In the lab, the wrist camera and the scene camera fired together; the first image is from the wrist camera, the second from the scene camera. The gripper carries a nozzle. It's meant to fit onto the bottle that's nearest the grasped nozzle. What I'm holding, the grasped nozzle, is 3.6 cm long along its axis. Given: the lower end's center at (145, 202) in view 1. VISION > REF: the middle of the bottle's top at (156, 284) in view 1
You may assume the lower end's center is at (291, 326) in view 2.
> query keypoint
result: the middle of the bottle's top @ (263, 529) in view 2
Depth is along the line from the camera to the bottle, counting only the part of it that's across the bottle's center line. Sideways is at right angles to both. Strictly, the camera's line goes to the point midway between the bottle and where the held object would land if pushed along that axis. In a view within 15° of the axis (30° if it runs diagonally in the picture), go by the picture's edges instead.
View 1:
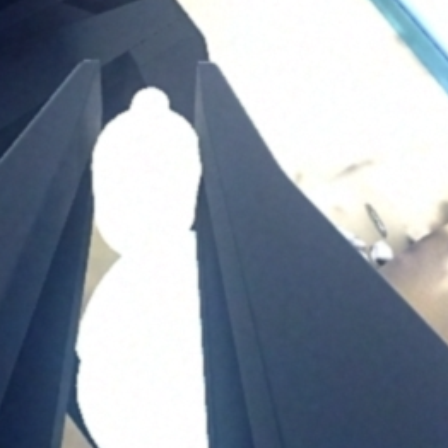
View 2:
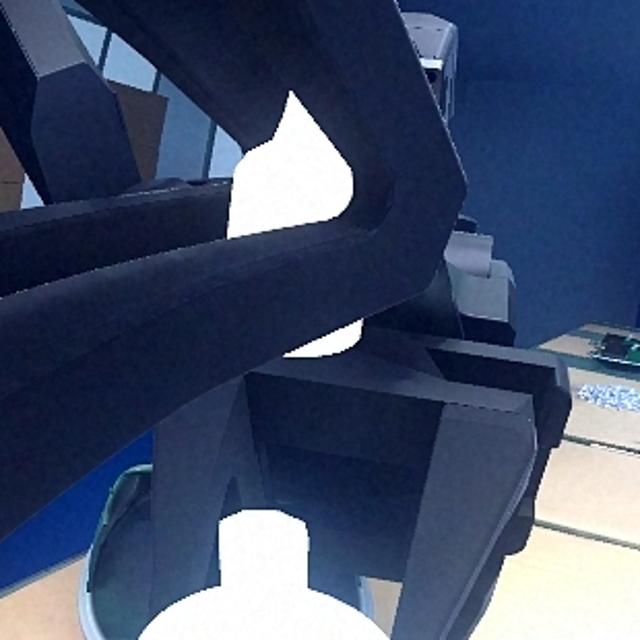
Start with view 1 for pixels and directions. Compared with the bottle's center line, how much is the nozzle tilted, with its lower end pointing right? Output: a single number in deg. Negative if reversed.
-6.0

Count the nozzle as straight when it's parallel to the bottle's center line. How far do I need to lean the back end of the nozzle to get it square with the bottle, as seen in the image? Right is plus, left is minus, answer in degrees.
-6.0°

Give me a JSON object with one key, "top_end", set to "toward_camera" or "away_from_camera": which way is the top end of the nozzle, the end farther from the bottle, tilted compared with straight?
{"top_end": "toward_camera"}
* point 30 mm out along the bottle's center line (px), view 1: (124, 200)
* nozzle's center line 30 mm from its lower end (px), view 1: (143, 119)
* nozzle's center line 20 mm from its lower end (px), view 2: (309, 158)
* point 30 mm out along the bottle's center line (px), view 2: (275, 311)
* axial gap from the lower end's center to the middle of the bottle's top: 29 mm
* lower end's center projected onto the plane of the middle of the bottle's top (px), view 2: (278, 539)
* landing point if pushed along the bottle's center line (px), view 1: (173, 281)

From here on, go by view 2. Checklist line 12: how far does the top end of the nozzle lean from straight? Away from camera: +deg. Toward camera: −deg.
-14.4°

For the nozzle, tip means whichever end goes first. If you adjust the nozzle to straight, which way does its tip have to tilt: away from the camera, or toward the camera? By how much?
Toward the camera, 14.4 degrees
